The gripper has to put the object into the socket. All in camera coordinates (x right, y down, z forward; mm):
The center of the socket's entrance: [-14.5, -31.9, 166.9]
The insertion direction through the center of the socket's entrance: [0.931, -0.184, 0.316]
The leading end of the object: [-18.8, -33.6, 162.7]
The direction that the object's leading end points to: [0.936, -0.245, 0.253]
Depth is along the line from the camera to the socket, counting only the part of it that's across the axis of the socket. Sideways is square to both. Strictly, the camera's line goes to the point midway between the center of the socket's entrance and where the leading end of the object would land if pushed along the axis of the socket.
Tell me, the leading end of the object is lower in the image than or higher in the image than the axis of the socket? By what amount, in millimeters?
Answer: Higher, 3 mm
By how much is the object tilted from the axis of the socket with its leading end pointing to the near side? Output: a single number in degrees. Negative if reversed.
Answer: 3
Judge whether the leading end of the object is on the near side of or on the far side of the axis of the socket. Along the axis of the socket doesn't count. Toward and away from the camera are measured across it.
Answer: Near side
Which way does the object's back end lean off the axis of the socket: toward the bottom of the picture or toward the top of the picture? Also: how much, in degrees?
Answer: Down, 4°
